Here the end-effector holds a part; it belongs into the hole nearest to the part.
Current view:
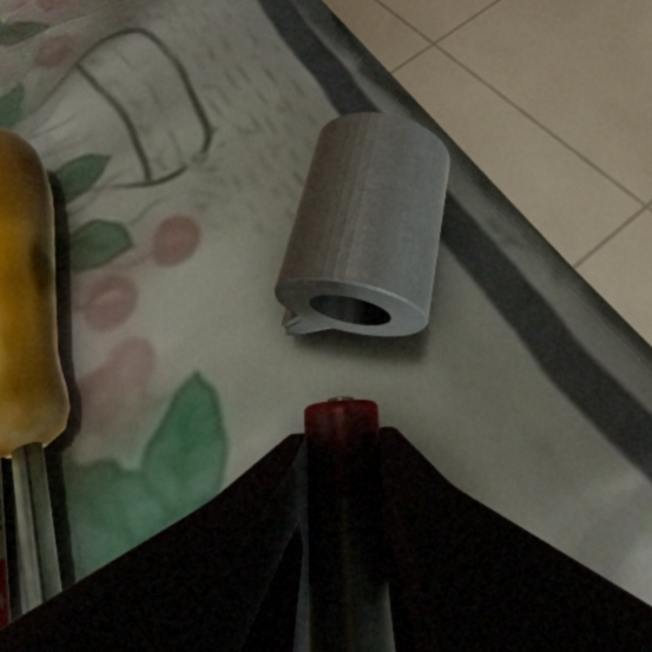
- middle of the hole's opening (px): (349, 311)
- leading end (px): (340, 397)
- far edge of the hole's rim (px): (347, 322)
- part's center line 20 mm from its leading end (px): (346, 518)
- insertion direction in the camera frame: [0.19, -0.86, 0.48]
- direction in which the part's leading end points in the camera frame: [-0.07, -0.89, 0.46]
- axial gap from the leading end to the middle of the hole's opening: 18.5 mm
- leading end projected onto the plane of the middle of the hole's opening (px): (359, 306)
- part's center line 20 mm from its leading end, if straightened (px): (316, 516)
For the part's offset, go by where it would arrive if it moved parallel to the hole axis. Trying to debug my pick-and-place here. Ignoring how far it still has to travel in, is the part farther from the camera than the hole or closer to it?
Closer
